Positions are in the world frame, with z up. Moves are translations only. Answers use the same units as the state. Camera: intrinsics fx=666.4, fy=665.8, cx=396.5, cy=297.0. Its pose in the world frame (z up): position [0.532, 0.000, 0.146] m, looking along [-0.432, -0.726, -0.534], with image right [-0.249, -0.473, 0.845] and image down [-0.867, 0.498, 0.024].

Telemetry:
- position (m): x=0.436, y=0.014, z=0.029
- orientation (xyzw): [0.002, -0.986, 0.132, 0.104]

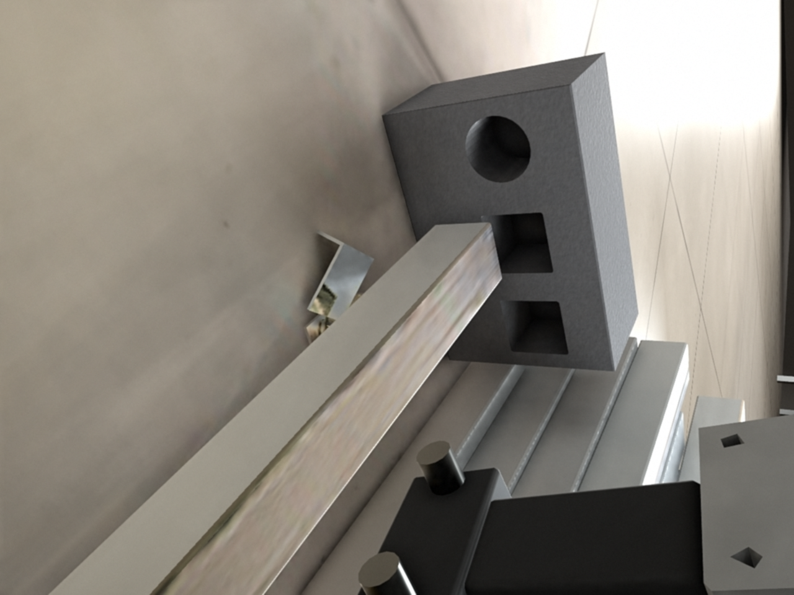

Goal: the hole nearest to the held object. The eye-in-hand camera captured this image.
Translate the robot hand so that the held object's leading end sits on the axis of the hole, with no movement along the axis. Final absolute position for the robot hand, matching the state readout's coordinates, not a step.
x=0.428, y=0.014, z=0.038
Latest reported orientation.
[0.002, -0.986, 0.132, 0.104]
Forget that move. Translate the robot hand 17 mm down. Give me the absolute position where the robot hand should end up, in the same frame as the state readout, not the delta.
x=0.436, y=0.014, z=0.012
